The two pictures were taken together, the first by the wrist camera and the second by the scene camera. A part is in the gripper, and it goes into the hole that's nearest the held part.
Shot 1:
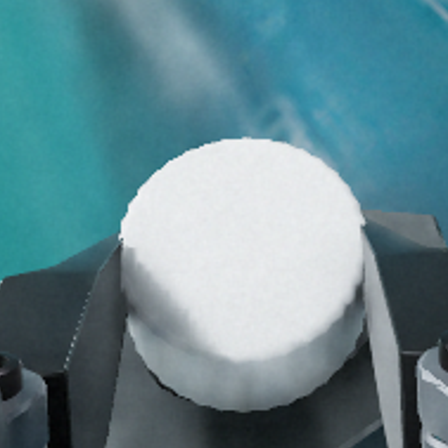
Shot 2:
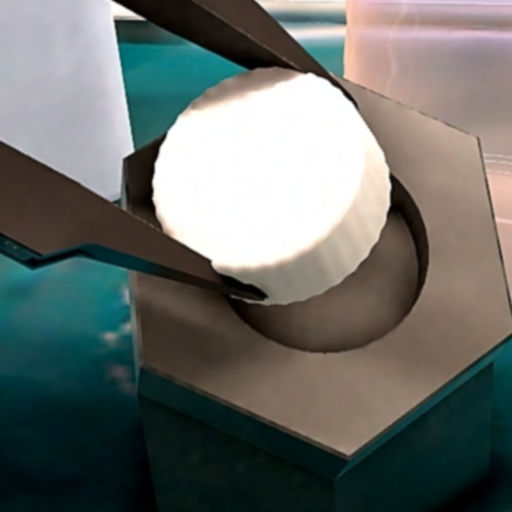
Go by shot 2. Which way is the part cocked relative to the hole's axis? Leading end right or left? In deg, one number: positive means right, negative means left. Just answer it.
+26

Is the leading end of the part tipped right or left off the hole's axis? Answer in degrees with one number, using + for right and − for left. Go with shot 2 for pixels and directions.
+26

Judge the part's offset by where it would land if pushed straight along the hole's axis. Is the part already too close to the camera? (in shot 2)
No

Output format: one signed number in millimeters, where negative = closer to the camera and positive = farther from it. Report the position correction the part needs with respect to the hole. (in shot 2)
-0.7

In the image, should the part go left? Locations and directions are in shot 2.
No

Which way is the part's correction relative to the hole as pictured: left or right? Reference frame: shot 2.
Right
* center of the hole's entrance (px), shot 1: (260, 318)
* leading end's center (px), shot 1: (246, 293)
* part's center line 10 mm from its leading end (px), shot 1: (243, 257)
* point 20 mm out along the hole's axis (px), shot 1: (233, 211)
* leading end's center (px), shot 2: (286, 202)
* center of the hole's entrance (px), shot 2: (319, 244)
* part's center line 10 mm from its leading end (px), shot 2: (265, 177)
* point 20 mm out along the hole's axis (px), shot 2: (337, 200)
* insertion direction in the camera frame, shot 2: [-0.15, 0.42, 0.89]
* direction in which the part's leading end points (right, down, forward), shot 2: [0.32, 0.45, 0.84]
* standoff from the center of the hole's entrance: 10.4 mm
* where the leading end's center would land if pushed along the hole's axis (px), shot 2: (278, 225)
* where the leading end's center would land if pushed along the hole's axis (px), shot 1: (261, 350)

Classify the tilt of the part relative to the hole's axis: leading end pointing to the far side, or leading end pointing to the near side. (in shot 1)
far side

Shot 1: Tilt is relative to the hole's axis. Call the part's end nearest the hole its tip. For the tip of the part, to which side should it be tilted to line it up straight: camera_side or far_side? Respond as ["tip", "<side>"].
["tip", "camera_side"]
